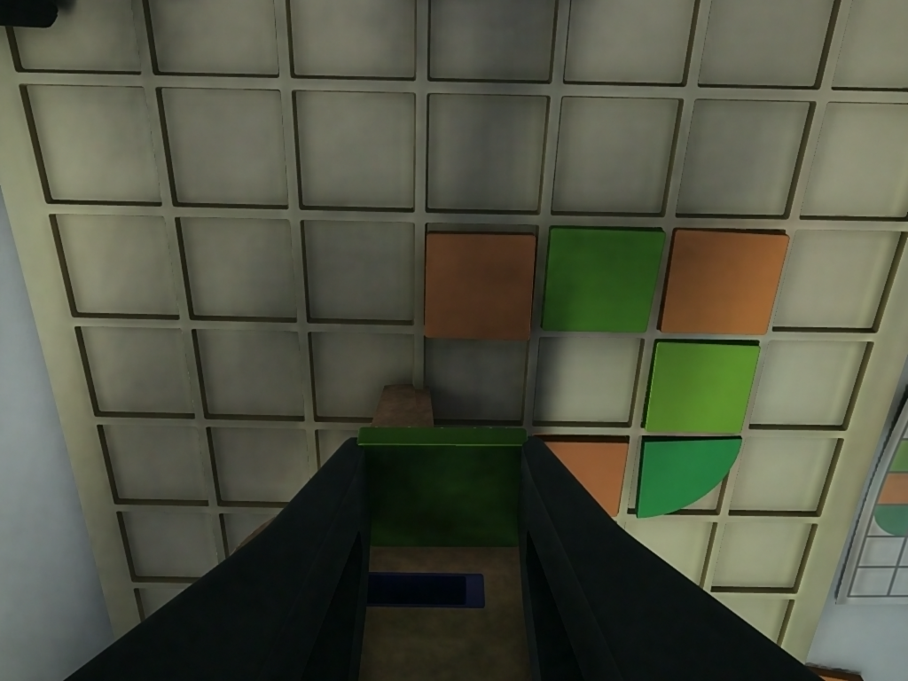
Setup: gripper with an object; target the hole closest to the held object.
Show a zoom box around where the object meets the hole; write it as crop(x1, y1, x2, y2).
crop(180, 131, 730, 681)
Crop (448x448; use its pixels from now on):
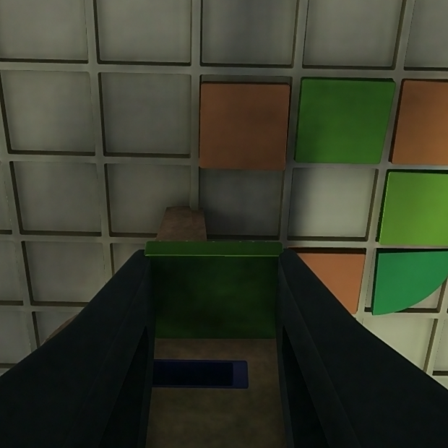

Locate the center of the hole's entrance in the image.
[165, 373]

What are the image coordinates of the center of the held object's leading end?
[215, 331]

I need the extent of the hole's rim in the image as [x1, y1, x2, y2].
[94, 360, 233, 385]

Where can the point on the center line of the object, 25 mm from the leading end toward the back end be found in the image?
[216, 252]

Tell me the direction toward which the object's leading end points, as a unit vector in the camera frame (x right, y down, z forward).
[-0.02, 0.77, 0.64]

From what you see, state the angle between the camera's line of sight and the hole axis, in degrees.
45 degrees

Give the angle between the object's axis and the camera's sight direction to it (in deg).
35 degrees

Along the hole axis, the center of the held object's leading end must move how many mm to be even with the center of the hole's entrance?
8.1 mm

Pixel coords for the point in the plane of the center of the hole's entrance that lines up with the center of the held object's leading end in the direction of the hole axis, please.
[215, 360]

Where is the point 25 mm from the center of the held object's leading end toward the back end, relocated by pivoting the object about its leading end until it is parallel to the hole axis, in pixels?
[217, 232]

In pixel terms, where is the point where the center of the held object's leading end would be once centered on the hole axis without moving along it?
[164, 344]

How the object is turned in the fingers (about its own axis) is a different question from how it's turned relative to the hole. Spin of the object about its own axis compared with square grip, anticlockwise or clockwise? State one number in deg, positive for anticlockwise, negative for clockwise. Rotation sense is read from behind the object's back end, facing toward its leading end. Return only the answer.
0

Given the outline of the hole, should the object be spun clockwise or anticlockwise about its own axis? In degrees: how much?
Clockwise, 1 degree

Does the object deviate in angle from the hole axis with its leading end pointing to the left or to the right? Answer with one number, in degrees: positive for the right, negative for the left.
1

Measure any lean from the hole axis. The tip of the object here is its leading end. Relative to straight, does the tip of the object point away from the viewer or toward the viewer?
away

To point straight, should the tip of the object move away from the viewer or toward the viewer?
toward

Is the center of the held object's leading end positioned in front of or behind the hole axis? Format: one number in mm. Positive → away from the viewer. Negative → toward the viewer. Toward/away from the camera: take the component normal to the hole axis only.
3.3

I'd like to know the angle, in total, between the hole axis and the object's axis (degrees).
13 degrees
